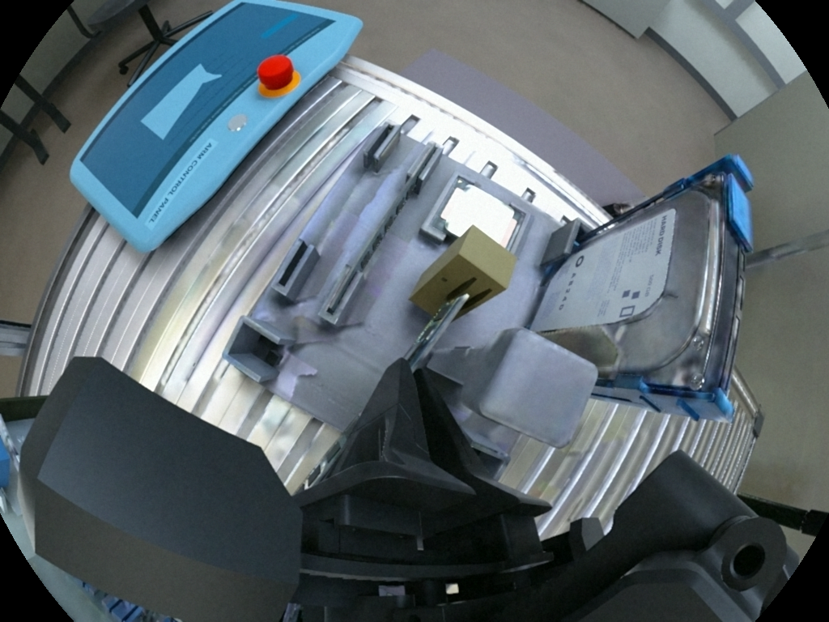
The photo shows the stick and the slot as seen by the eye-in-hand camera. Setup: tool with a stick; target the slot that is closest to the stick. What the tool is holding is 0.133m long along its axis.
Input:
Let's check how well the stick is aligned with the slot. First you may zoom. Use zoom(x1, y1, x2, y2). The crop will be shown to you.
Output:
zoom(260, 180, 600, 520)
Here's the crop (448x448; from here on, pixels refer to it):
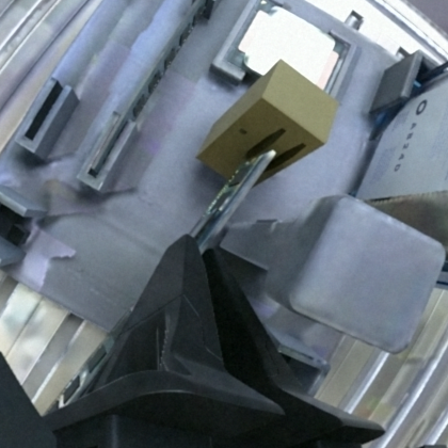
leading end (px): (256, 159)
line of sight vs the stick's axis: 66°
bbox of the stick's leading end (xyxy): [240, 150, 275, 166]
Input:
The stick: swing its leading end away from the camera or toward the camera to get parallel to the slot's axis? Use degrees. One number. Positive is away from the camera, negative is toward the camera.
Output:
9
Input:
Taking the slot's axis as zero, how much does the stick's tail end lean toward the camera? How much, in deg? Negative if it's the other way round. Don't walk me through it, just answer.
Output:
-9
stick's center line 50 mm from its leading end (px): (177, 262)
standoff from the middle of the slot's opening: 0.69 cm
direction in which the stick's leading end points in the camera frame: [0.60, -0.74, 0.31]
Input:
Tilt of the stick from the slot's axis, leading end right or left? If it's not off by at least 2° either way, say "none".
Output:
right
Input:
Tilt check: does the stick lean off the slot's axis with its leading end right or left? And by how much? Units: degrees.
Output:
right, 12°
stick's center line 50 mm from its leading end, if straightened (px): (204, 273)
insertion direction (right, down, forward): [0.40, -0.78, 0.48]
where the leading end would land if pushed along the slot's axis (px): (262, 145)
